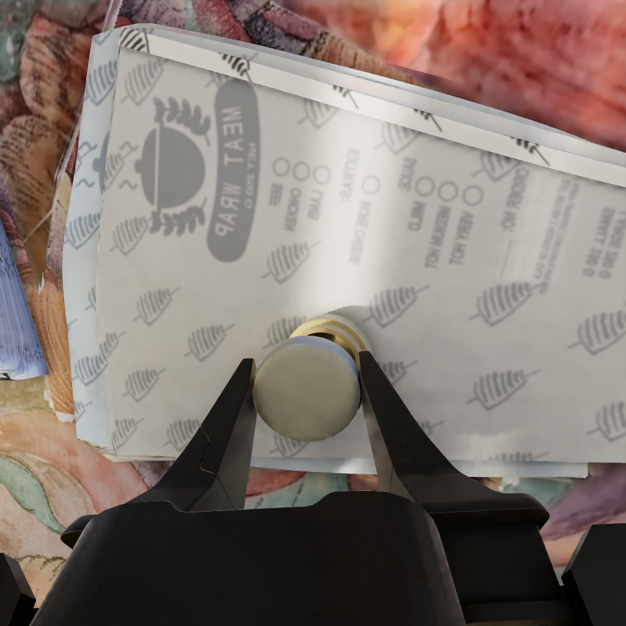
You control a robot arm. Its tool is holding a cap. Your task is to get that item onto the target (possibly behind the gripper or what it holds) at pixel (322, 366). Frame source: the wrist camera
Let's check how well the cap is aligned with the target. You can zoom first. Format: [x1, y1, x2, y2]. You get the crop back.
[210, 230, 420, 440]
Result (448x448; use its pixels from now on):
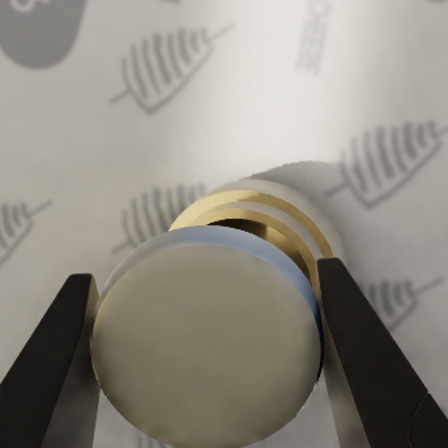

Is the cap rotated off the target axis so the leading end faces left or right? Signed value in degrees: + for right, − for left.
-12

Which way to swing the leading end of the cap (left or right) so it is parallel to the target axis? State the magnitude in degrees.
12° right

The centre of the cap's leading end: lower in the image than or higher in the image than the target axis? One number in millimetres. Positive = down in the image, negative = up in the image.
0

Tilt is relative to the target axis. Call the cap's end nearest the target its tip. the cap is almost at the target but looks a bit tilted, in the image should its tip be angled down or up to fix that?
its tip should be angled down.

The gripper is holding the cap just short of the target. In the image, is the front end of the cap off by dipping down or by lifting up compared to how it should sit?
up

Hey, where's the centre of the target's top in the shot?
x=239, y=290

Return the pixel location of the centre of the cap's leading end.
x=208, y=330

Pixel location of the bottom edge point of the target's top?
x=238, y=370

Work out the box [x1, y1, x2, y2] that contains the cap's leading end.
[96, 224, 321, 429]

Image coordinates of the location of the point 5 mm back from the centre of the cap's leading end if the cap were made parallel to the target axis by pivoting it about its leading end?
x=200, y=340

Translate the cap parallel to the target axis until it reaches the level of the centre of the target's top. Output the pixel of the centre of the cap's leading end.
x=240, y=288

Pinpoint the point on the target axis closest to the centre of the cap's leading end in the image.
x=206, y=332

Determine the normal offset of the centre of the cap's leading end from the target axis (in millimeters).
1
